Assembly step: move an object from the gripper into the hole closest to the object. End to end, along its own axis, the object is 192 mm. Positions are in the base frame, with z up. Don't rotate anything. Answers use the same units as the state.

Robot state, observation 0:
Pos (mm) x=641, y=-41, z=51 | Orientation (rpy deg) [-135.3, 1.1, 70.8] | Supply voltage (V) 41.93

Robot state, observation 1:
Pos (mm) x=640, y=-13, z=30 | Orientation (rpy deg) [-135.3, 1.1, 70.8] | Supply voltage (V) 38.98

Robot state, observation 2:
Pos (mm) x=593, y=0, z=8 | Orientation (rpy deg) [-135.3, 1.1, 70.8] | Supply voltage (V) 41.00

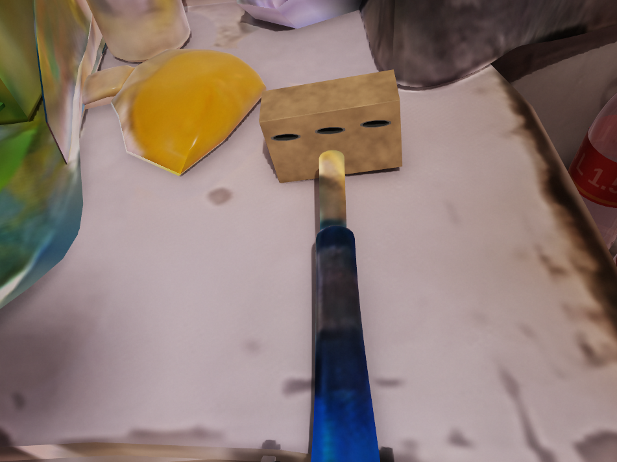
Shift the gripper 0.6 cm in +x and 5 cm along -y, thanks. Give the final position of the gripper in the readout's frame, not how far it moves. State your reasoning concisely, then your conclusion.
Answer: Now at x=593, y=0, z=8
Move by x=6, y=-50, z=0
x: 593 + 6 = 599
y: 0 - 50 = -50
z: 8 + 0 = 8
Final answer: x=599, y=-50, z=8
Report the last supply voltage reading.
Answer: 41.00 V
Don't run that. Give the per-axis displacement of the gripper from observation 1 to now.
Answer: x=-47, y=13, z=-22
